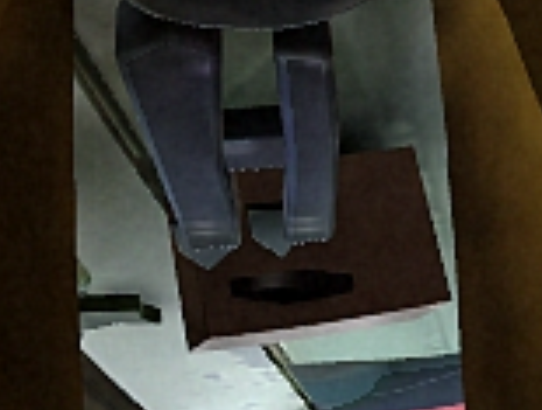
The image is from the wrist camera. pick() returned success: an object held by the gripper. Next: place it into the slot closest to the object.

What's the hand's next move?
Swing the object's back end 15° right, pivoting on its leading end. Shift the object 15.9 mm right. Then push it straight in.
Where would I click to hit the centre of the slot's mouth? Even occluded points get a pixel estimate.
(292, 286)
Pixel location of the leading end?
(245, 261)
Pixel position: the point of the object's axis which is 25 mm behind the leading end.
(238, 226)
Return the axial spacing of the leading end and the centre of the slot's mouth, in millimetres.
23.7 mm
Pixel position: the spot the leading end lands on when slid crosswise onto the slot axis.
(325, 262)
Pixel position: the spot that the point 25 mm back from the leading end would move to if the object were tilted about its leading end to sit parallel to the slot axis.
(278, 230)
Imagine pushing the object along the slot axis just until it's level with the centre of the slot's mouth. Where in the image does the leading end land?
(219, 285)
